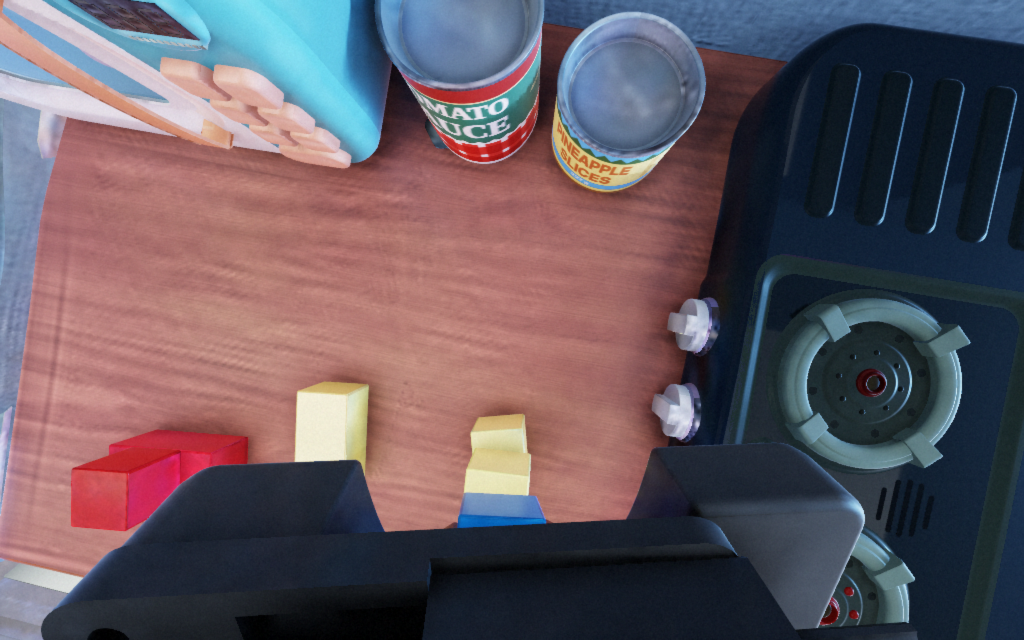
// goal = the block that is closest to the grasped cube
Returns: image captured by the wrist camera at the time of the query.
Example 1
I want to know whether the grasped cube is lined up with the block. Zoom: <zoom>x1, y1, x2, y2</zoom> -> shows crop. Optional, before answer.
<zoom>430, 430, 600, 600</zoom>
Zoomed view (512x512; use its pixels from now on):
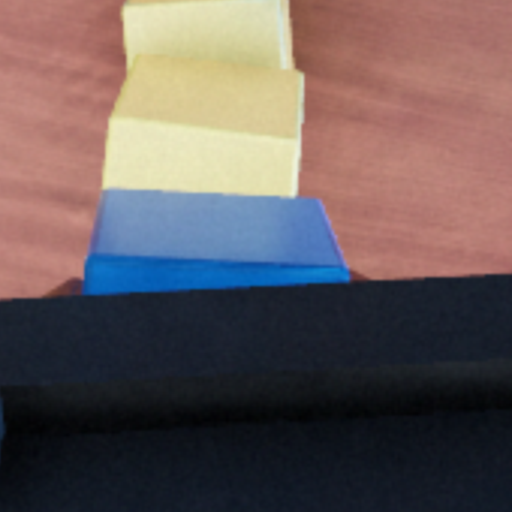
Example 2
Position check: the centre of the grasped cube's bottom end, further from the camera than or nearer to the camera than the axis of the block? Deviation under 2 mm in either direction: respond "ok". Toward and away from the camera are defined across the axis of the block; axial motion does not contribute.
Nearer
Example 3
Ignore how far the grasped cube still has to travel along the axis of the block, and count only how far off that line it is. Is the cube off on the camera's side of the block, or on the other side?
the camera's side
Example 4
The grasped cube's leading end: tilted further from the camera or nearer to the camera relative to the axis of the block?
Further
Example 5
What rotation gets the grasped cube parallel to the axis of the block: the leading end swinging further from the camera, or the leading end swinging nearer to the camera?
Nearer
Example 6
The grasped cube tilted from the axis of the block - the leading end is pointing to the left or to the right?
Left
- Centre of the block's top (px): (195, 219)
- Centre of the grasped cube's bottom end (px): (205, 306)
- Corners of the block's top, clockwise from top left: (105, 115), (303, 137), (286, 322), (89, 300)
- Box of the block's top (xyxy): [89, 115, 303, 322]
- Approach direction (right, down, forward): [0.05, -0.03, 1.00]
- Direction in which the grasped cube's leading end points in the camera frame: [-0.06, 0.17, 0.98]
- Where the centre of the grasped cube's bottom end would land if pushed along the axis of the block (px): (220, 200)
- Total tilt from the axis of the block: 13 degrees
